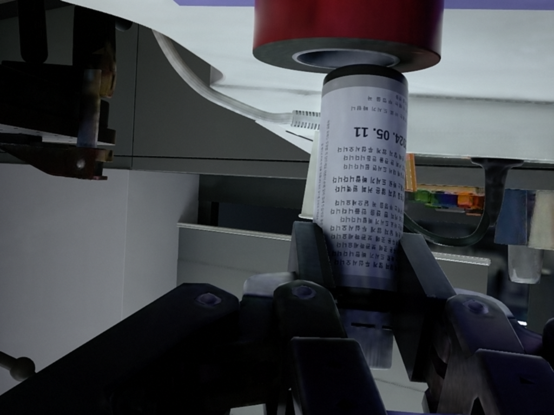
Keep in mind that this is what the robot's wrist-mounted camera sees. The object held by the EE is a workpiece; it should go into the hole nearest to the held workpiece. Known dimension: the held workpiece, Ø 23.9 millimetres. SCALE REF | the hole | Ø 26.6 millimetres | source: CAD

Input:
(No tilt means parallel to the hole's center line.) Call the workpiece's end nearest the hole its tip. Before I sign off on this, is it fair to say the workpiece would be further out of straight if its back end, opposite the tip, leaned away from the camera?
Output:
No
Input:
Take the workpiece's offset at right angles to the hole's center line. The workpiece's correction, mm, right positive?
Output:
-6 mm
